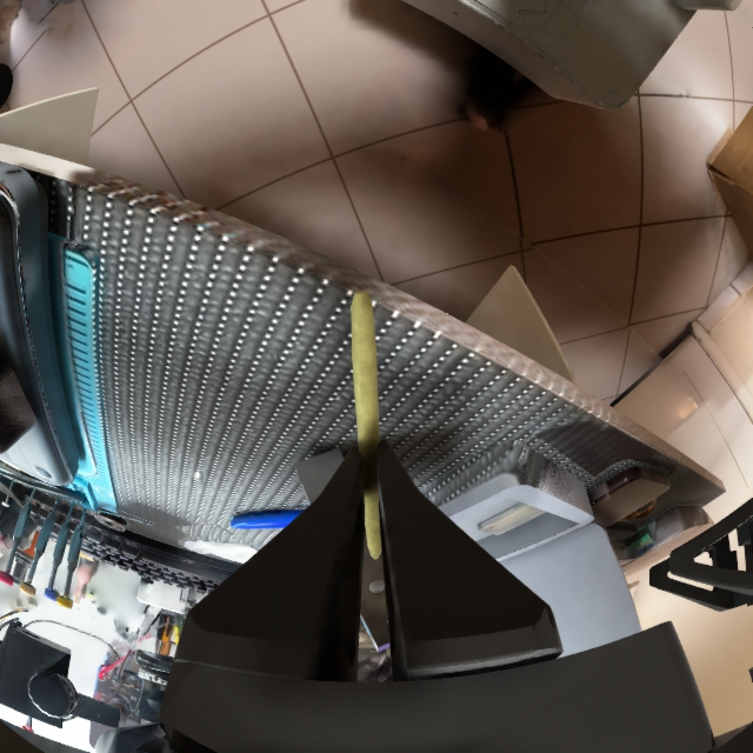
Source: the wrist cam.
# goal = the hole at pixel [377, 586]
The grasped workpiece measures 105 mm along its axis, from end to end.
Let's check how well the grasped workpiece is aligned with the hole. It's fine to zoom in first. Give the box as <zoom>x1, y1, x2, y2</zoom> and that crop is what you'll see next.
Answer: <zoom>300, 490, 420, 610</zoom>
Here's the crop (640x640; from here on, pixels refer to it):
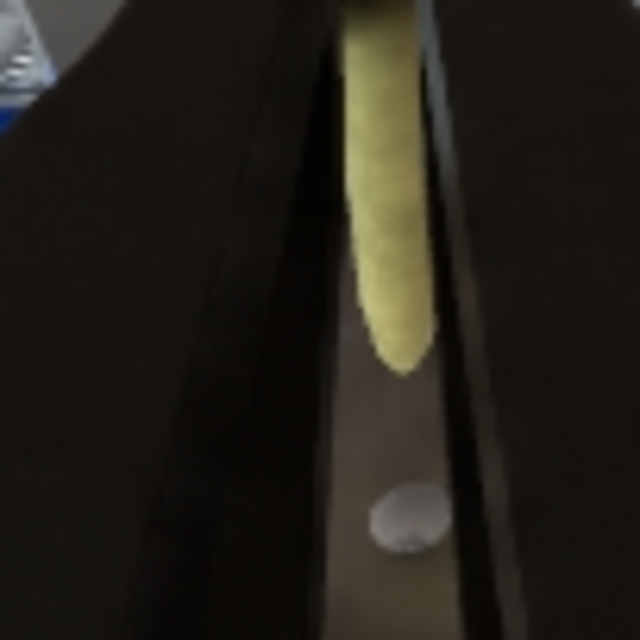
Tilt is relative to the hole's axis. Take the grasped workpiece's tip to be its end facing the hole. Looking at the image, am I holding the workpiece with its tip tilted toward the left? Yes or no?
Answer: No
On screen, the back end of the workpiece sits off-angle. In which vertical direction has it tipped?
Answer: Up
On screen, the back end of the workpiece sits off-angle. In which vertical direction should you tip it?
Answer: Down
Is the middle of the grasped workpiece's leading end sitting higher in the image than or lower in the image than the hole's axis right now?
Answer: Higher
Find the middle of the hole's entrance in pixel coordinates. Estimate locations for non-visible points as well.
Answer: [411, 517]
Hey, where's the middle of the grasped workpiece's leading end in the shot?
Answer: [405, 366]
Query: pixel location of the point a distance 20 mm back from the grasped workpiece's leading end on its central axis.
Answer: [395, 211]
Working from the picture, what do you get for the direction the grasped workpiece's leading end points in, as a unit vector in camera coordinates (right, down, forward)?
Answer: [0.03, 0.87, 0.50]
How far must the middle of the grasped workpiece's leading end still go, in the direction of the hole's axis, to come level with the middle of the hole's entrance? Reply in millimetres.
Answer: Hard to tell when looking along the axis: probably 13 to 31 mm. A side view would settle it.
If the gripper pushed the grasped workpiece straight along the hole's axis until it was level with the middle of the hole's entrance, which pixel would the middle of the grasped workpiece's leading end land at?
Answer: [406, 433]
